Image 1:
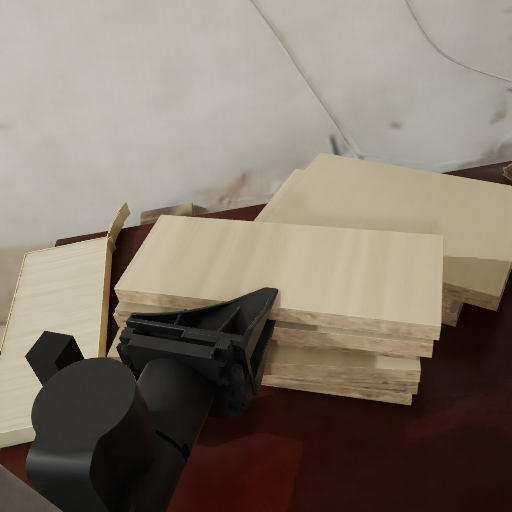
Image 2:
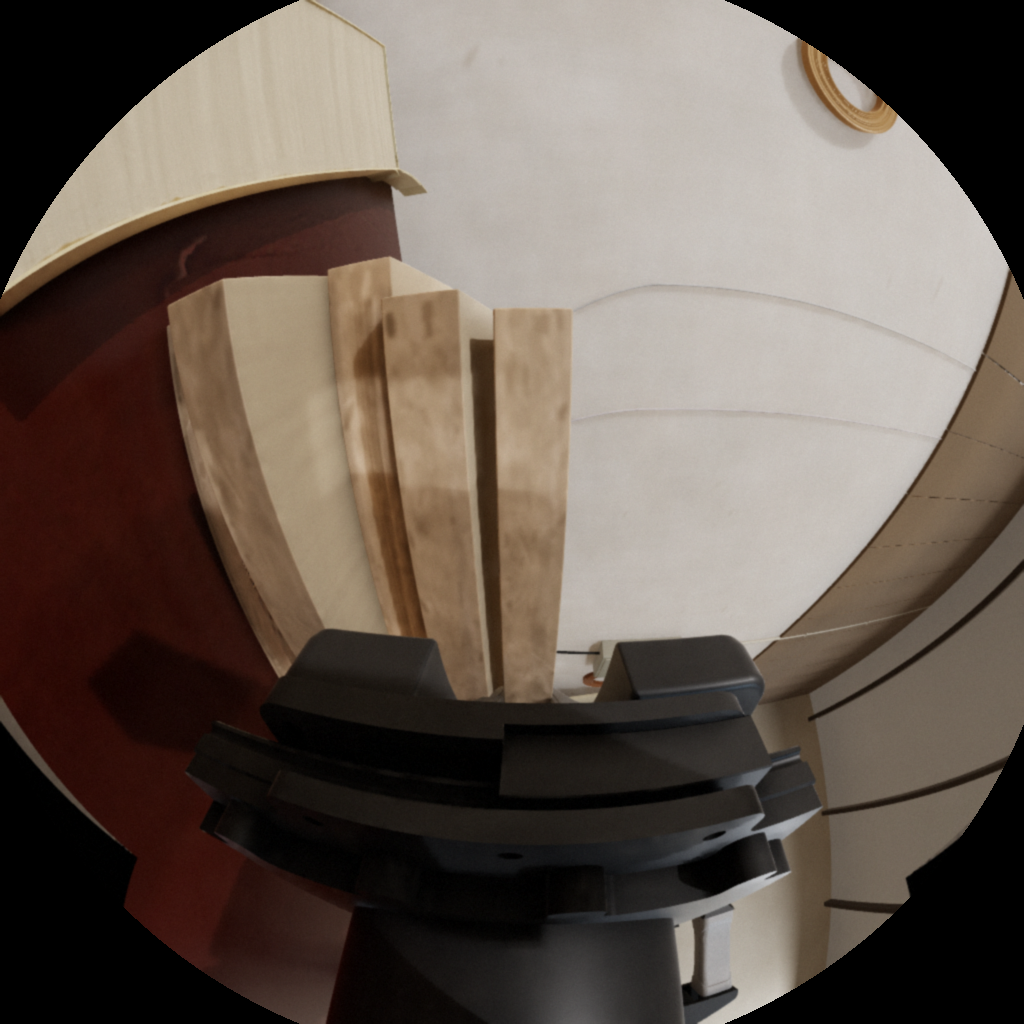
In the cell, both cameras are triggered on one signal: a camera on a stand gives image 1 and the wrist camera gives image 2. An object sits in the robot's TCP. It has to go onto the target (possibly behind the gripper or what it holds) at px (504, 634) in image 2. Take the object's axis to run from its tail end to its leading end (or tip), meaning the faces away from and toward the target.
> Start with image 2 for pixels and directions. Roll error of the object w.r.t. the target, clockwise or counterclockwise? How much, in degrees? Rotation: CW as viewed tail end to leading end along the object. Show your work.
Across its leading end, its midline runs from [510, 322] to [514, 765]
Matched to the target, that would run from [510, 322] to [514, 763]
So it's rolled about 1° clockwise
=> Clockwise, 1 degree
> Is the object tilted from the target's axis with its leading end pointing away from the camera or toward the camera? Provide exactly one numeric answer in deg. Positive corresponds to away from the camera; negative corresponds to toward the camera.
-1
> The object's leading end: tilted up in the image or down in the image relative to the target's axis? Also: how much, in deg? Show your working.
Leading end at [513, 635]
10 mm back along its center line: [534, 636]
If it were straight, that would be at [534, 636]
The difference has a component of 0.2 px down in the image
At about 2.02 px/mm, that's 0.2 / 2.02 = 0.1 mm
Its tail end leans asin(0.1 / 10) = 1° that way, so its leading end points up in the image
=> Up, 1 degree
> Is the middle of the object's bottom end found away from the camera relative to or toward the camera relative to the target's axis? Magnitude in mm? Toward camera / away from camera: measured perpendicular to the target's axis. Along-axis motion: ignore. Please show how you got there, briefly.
Image 2: leading end at [513, 635], target at [504, 634]
Image 1: leading end at [280, 275], target at [275, 280]
Let g be the gap along the axis, d the offset away from image 2's camera, and s the offset downward in image 2
s ≈ 0.4 mm
In image 2 it looks 4.4 mm out along the axis: 1.0 g + 0.08 d = 4.4
In image 1 it looks 5.6 mm across the axis (right is positive): 0.89 d + 0.45 s = 5.6
Solving: g = 3.9 mm, d = 6.1 mm
=> Away, 6.1 mm
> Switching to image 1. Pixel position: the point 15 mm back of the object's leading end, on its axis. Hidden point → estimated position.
[279, 263]
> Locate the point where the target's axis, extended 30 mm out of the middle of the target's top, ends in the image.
[271, 256]
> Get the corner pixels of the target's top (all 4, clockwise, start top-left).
[159, 234], [436, 252], [434, 344], [113, 310]
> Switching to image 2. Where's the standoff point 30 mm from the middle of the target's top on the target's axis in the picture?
[568, 635]
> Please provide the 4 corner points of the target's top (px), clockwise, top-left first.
[458, 286], [504, 317], [516, 707], [506, 833]
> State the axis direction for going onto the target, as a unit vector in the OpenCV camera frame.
[-1.00, -0.01, 0.07]
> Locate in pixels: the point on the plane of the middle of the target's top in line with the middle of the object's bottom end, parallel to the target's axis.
[505, 635]
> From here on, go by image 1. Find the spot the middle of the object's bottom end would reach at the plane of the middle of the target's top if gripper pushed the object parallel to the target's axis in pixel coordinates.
[281, 278]
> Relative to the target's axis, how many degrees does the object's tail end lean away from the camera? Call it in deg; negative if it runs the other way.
0
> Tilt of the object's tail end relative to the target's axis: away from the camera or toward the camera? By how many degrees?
0 degrees
